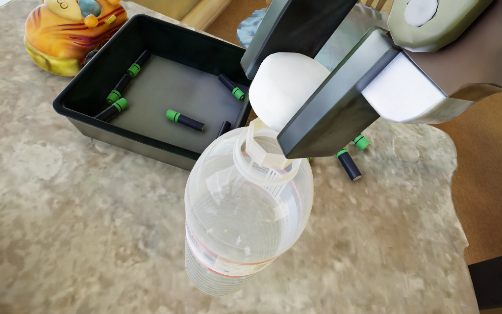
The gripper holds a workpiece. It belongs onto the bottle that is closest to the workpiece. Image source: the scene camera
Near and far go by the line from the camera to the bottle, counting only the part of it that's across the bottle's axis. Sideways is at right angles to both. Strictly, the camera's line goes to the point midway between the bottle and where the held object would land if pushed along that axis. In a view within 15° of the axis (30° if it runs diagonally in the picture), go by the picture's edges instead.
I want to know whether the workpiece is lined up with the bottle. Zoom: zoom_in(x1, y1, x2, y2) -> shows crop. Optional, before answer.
zoom_in(220, 60, 370, 210)
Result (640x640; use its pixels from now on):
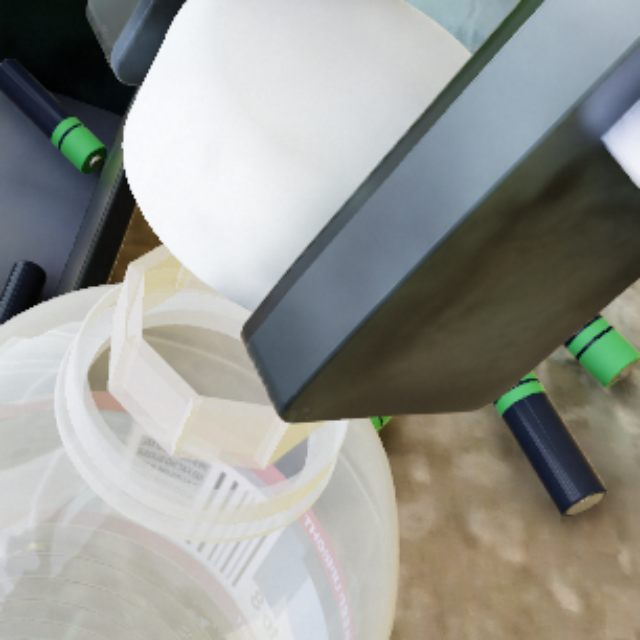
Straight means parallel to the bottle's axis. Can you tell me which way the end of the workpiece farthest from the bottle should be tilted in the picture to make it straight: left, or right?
Left
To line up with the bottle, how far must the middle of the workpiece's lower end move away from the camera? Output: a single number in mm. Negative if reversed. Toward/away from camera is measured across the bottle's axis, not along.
1.8
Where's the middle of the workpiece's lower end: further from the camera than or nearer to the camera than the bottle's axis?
Nearer
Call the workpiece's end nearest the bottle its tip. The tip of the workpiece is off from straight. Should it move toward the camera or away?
away
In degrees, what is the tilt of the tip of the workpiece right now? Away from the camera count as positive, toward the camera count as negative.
-4°
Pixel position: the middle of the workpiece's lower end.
(293, 192)
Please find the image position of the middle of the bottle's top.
(240, 320)
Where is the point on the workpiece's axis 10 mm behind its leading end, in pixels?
(356, 92)
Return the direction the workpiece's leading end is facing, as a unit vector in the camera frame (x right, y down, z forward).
[-0.32, 0.54, 0.78]
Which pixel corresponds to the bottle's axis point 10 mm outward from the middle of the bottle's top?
(273, 245)
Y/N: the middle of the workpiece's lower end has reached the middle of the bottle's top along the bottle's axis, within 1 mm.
No
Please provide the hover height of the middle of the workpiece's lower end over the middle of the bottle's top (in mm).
17.6
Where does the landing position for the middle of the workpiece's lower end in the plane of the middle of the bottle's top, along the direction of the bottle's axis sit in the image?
(230, 333)
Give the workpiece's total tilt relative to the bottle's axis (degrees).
8
